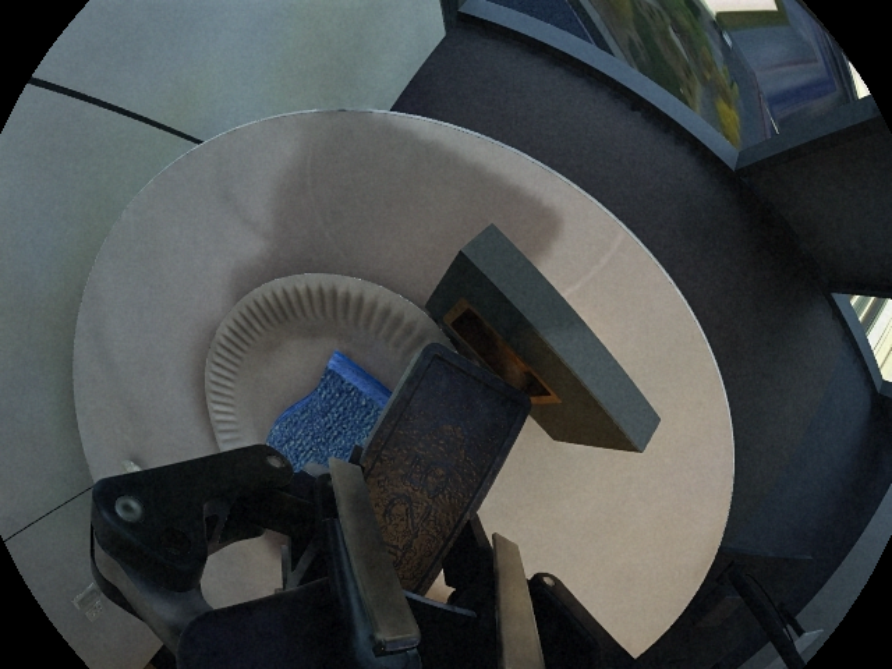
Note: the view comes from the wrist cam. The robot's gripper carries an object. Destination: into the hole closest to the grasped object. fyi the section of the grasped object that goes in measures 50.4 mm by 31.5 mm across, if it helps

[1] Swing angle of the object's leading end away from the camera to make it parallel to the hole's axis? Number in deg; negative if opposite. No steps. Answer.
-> 5
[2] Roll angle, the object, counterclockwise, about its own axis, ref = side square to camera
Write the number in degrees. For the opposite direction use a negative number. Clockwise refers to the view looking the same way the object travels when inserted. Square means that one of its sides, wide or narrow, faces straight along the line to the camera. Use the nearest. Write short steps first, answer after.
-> Across its leading end, its midline runs from (428, 343) to (518, 397)
Square to the camera, that would run from (427, 346) to (522, 396)
So it's rolled about 14° clockwise
Final answer: -14
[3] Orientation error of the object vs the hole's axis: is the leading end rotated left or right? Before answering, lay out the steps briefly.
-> Leading end at (474, 371)
50 mm back along its center line: (418, 474)
If it were straight, that would be at (392, 456)
The difference has a component of 31.1 px right
At about 2.43 px/mm, that's 31.1 / 2.43 = 12.8 mm
Its rear end leans asin(12.8 / 50) = 15° that way, so its leading end points left
Final answer: left
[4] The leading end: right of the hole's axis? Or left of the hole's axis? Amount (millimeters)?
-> left, 3.3 mm
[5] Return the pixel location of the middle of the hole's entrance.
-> (497, 357)
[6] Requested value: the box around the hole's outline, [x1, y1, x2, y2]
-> [449, 307, 552, 397]
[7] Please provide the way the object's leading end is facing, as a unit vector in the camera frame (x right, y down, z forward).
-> [0.48, -0.84, 0.25]
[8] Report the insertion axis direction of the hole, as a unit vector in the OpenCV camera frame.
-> [0.68, -0.67, 0.30]
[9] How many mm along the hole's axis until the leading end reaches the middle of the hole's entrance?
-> 12.7 mm
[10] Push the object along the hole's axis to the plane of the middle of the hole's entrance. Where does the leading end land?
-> (493, 351)
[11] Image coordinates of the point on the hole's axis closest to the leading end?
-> (479, 377)
